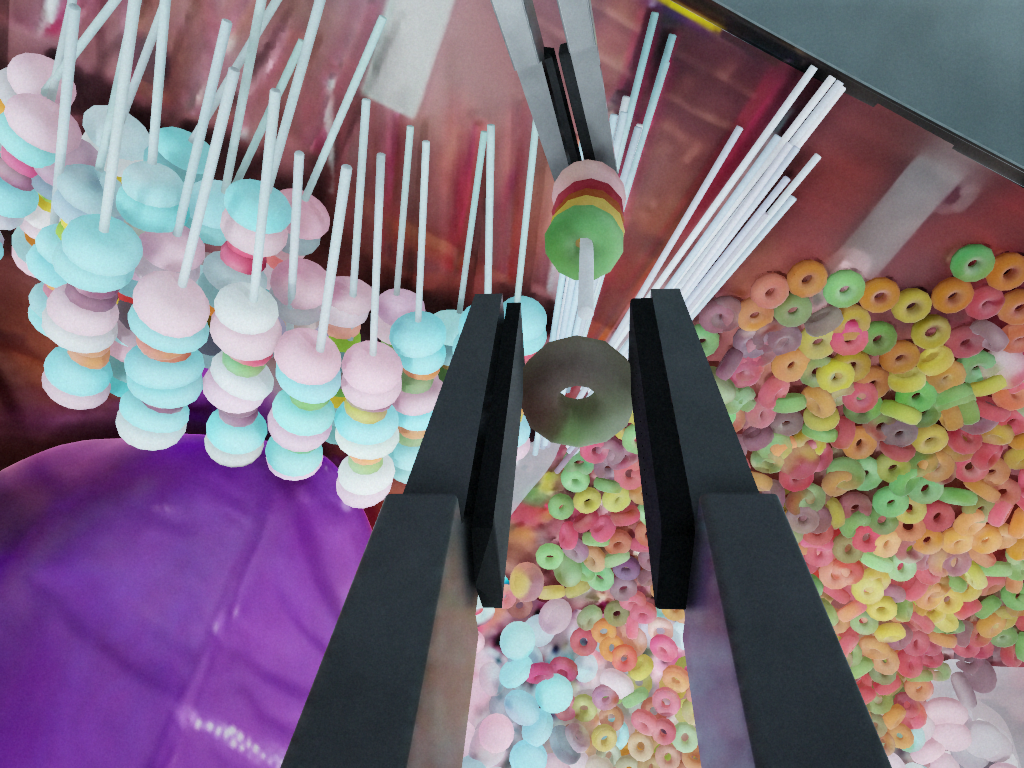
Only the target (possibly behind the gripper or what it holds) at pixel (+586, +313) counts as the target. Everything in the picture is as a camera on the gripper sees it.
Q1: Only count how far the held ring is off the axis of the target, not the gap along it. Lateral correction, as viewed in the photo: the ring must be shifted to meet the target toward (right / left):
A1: Right
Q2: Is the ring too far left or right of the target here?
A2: left
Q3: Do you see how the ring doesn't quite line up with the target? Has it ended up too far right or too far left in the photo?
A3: It's ended up too far left.
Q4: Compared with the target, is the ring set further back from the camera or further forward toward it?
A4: Further forward
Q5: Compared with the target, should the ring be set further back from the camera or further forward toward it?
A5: Further back
